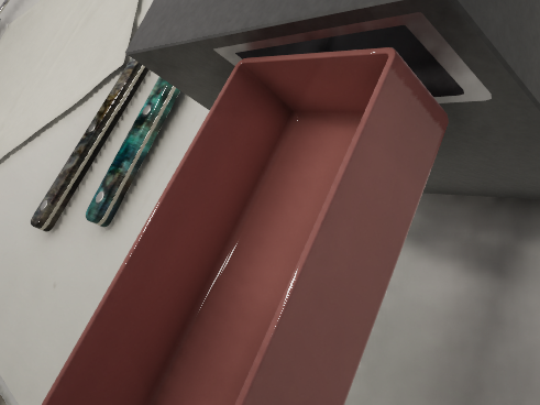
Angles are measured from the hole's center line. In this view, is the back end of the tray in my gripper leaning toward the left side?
Yes
